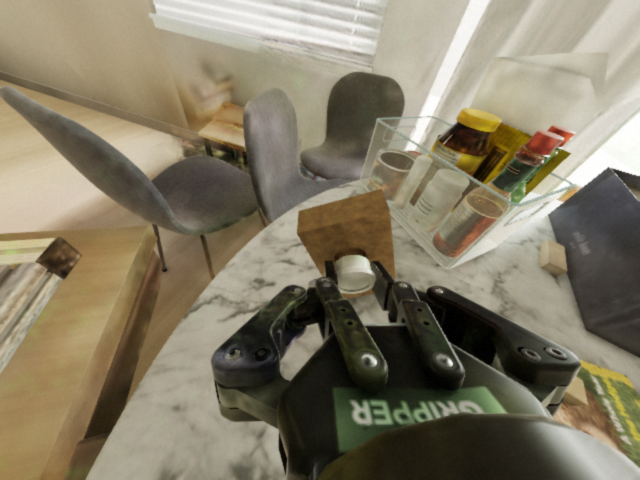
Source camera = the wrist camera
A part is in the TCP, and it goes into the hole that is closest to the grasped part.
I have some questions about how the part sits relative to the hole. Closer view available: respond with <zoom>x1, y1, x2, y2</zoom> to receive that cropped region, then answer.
<zoom>300, 210, 400, 310</zoom>
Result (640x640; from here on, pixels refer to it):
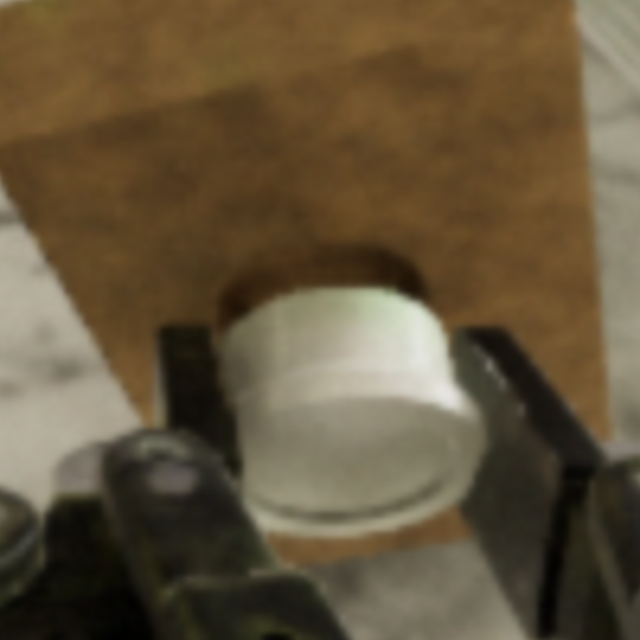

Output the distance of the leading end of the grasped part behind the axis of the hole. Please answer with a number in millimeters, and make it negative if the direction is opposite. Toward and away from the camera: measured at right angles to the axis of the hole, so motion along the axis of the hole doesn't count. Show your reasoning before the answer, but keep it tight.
Leading end at (329, 353), hole at (322, 310)
Gap along the axis ≈ 17.1 mm
Pushed straight in, it lands at (314, 249)
Its miss has a component of 61.8 px toward the viewer
Scale that way ≈ 4.33 px/mm
Offset = 61.8 / 4.33 = 14.3 mm
So: -14.3

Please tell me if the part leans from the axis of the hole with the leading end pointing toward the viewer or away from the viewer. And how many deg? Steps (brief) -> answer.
If it were straight, the part would be seen about 56° from end-on
It's seen about 57° from end-on
Its tail end leans 57 - 56 = 1° away from the viewer, so its leading end points toward the viewer
So: toward, 1°

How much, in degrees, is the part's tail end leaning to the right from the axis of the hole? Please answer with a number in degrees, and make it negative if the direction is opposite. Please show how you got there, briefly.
Leading end at (329, 353)
10 mm back along its center line: (339, 422)
If it were straight, that would be at (339, 421)
The difference has a component of 0.4 px to the left
At about 8.26 px/mm, that's 0.4 / 8.26 = 0.0 mm
Its tail end leans asin(0.0 / 10) = 0° that way
So: 0

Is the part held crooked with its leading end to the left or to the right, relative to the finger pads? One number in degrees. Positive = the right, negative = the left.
0
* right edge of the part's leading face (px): (444, 339)
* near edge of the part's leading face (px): (320, 287)
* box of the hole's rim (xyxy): [215, 242, 430, 370]
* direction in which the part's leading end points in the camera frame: [-0.02, -0.76, 0.65]
